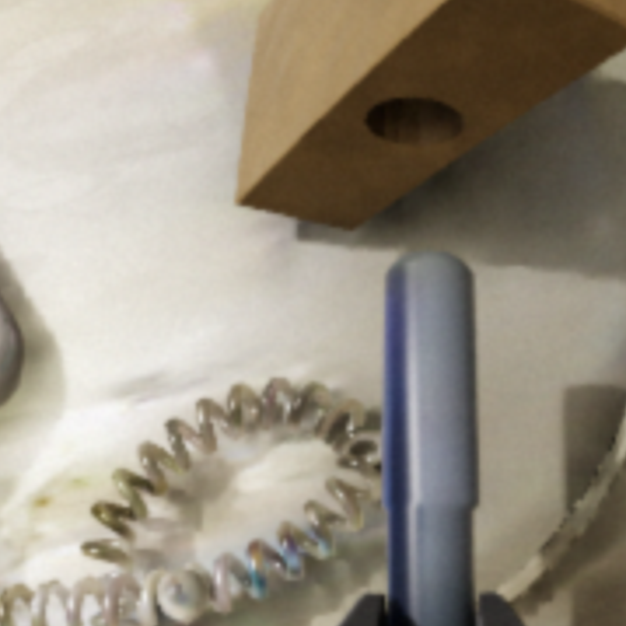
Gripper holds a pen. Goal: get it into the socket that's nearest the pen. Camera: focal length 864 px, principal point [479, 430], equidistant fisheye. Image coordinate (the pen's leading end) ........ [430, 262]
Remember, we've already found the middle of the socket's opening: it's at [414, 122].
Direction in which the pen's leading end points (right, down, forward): [-0.01, -0.98, 0.17]
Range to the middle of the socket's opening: 13.6 cm
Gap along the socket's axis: 23.8 mm
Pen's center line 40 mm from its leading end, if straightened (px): [426, 546]
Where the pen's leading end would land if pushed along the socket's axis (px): [433, 118]
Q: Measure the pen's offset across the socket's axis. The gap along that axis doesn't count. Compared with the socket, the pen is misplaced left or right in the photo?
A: Right
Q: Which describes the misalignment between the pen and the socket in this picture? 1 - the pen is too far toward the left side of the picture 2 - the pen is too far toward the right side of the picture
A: 2
